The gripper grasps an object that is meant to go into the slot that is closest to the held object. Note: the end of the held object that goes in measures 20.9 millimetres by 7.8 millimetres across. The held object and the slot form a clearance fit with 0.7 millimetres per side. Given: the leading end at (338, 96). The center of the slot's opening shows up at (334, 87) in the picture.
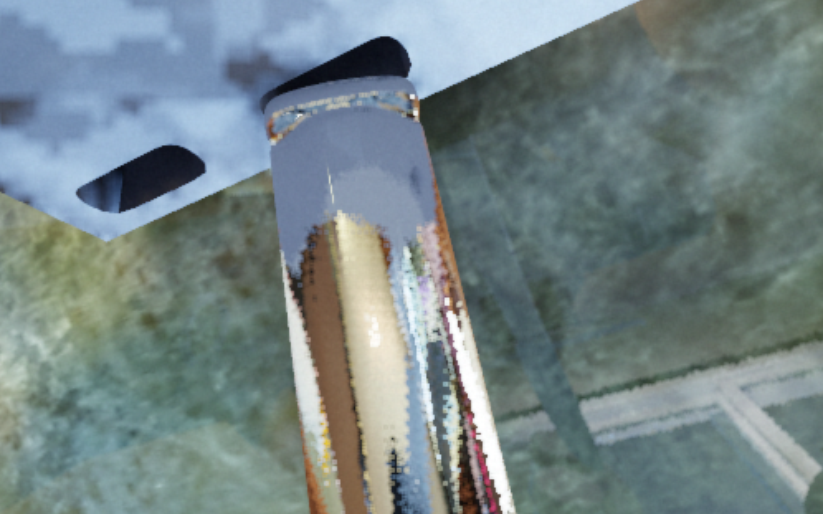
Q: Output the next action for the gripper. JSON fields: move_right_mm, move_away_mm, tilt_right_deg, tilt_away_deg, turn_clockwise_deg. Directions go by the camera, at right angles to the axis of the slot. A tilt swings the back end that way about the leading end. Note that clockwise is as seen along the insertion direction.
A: {"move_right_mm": -0.2, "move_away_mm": 0.2, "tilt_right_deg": 0, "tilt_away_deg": 1, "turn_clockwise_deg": -21}
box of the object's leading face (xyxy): [271, 67, 403, 120]
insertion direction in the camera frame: [-0.16, -0.84, 0.52]
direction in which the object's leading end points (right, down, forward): [-0.15, -0.83, 0.54]
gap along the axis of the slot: 2 mm
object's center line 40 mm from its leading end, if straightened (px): (390, 388)
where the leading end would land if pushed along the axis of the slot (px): (336, 86)
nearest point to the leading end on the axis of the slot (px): (336, 97)
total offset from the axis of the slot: 0 mm
